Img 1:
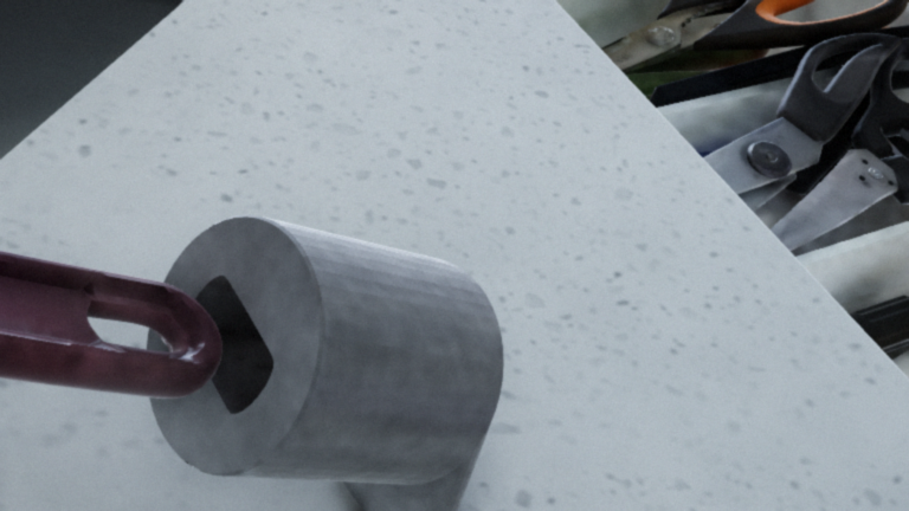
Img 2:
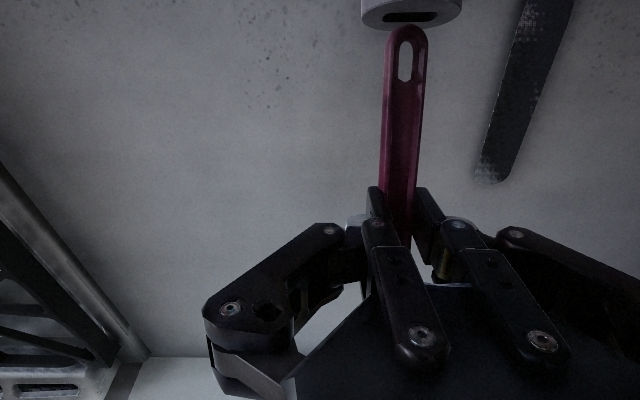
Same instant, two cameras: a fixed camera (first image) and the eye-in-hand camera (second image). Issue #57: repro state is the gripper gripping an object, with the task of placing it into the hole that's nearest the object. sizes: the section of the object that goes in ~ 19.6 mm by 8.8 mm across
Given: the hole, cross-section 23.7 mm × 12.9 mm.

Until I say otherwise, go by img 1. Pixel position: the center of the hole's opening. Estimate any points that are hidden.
x=227, y=343

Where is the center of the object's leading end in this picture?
x=210, y=348

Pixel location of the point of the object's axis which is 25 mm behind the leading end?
x=80, y=327

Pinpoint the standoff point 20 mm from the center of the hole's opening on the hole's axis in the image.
x=127, y=329

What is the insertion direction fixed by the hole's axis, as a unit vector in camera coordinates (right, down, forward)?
[0.63, 0.16, 0.76]

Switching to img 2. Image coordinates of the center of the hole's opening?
x=409, y=17

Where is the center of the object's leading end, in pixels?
x=407, y=24

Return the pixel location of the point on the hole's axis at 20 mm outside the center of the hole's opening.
x=407, y=65

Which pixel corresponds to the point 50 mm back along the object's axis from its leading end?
x=401, y=137

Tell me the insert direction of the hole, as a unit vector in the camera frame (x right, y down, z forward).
[0.00, -0.98, -0.20]

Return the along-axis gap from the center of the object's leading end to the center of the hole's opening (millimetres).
2.3 mm

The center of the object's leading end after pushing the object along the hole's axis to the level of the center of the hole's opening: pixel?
x=408, y=18

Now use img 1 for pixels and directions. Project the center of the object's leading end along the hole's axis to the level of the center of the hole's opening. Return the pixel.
x=221, y=349

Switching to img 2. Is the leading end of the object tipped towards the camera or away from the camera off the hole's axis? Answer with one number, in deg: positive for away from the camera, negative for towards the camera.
1

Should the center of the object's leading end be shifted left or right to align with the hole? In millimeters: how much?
Right, 0.5 mm

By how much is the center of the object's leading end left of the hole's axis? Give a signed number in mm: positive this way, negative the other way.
0.5

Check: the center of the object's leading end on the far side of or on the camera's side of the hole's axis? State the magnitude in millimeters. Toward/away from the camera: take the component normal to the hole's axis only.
Far side, 1.6 mm

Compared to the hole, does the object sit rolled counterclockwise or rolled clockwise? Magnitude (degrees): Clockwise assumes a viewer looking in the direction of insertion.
Clockwise, 10°

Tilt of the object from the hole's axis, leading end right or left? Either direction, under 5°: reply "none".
none
